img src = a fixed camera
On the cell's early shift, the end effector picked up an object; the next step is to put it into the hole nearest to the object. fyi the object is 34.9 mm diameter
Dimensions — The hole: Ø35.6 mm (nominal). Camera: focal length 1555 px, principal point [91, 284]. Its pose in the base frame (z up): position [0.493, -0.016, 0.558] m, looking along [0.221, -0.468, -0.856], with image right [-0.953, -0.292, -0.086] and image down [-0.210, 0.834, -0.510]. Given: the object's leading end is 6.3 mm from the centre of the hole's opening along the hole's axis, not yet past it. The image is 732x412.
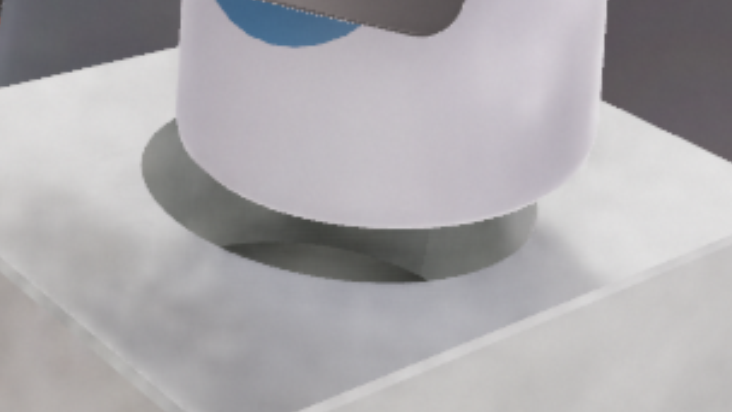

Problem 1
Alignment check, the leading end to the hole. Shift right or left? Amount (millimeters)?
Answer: left, 3.1 mm
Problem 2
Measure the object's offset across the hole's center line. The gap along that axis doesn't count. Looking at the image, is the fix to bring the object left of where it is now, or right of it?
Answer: The fix is to bring it left.
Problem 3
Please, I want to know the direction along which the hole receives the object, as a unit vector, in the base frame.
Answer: [0.00, 0.48, -0.88]
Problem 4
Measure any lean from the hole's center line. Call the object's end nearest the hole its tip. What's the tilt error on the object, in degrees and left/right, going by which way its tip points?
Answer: 5.9° right
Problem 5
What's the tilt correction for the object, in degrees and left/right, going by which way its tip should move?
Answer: 5.9° left
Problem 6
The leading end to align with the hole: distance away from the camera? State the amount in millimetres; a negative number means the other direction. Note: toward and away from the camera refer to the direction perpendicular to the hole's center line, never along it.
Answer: 4.4
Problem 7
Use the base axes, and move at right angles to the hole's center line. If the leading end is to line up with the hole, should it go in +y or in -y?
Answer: -y
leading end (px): [380, 142]
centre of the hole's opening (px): [337, 178]
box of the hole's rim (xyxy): [141, 94, 536, 283]
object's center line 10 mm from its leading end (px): [387, 32]
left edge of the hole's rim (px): [144, 148]
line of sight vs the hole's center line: 63.1°
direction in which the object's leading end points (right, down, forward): [0.04, 0.86, 0.51]
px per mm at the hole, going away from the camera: 5.0
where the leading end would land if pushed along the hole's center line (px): [368, 206]
